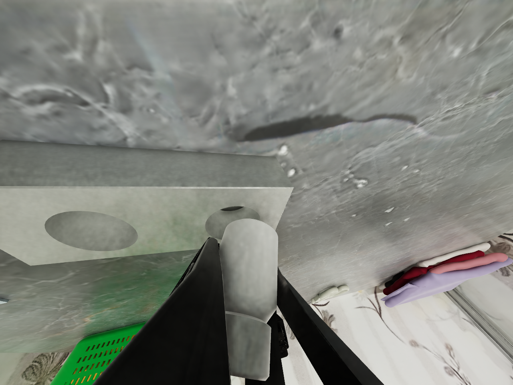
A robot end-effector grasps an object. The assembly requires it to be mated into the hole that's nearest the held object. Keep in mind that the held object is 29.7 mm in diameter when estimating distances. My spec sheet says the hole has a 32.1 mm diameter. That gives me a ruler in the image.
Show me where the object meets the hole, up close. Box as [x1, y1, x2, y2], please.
[160, 165, 380, 385]
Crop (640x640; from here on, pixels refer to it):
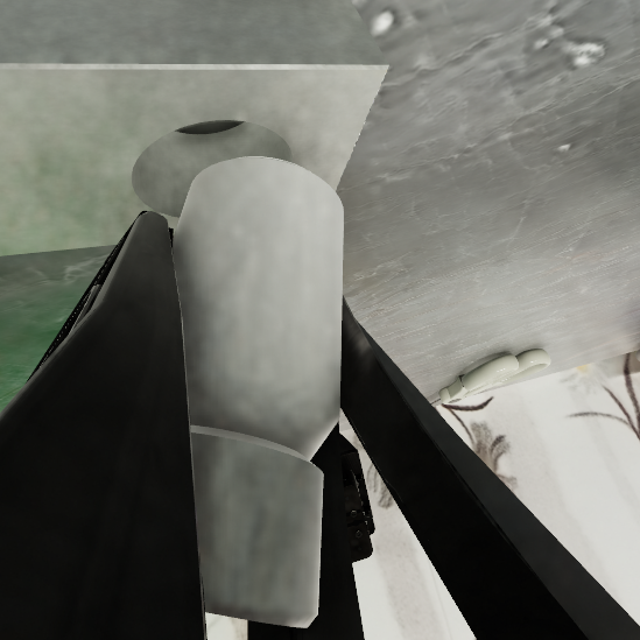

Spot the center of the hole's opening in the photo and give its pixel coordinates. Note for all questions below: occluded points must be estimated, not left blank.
(215, 175)

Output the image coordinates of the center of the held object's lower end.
(266, 199)

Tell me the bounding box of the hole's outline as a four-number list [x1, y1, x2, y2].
[132, 120, 292, 219]

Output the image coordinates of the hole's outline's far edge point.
(224, 216)

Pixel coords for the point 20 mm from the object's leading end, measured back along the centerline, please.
(248, 305)

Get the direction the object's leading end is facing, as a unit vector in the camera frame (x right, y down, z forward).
[0.13, -0.64, 0.75]

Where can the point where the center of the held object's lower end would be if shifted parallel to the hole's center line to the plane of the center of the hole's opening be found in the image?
(260, 170)

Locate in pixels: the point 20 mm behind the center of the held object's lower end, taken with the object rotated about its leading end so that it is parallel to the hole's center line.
(288, 305)

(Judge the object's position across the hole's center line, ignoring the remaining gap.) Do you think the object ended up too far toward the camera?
No

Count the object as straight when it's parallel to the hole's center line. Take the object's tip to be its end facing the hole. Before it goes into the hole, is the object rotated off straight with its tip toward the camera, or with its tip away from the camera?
It's rotated with its tip away from the camera.

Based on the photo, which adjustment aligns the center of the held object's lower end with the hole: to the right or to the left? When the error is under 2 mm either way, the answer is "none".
left

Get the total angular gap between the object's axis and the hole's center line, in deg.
19
